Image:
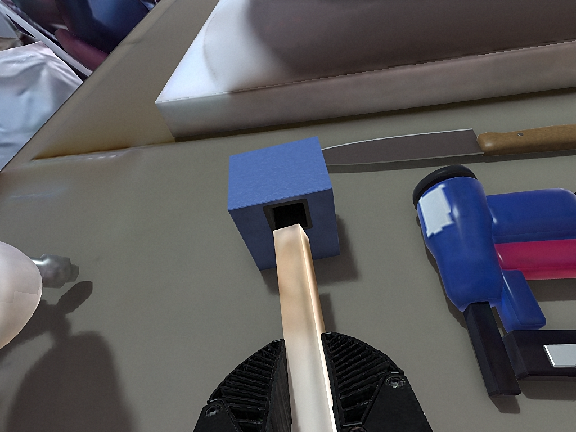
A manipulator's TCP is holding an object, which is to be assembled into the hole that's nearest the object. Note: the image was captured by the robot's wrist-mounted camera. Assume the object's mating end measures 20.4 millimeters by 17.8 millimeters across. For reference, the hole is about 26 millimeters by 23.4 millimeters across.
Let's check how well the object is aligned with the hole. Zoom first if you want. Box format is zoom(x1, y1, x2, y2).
zoom(160, 140, 370, 350)
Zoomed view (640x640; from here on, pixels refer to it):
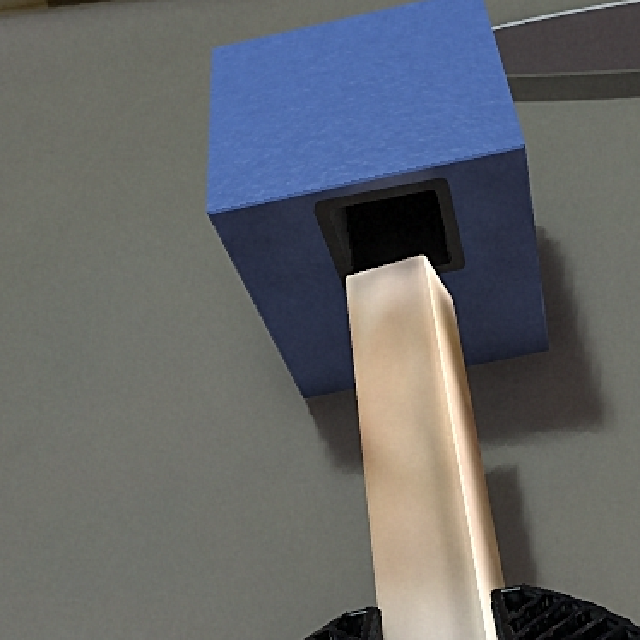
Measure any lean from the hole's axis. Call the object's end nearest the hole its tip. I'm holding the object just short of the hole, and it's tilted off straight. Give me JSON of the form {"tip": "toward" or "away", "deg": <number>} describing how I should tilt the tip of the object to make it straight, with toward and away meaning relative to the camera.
{"tip": "away", "deg": 5.1}
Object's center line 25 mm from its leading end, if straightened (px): [413, 387]
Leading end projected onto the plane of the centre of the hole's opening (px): [392, 234]
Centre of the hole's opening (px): [392, 237]
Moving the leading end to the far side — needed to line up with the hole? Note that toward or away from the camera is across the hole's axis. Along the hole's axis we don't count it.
Yes
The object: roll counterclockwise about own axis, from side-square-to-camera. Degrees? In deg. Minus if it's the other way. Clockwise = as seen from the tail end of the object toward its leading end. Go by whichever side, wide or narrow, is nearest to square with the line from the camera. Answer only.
15.9
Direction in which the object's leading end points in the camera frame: [-0.11, -0.80, 0.59]
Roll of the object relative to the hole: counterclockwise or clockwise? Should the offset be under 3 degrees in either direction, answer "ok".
Counterclockwise
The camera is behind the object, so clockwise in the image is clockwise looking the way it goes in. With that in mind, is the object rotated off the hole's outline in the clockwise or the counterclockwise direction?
It's rotated off in the counterclockwise direction.
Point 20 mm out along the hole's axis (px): [402, 309]
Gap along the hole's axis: 14 mm
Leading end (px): [399, 285]
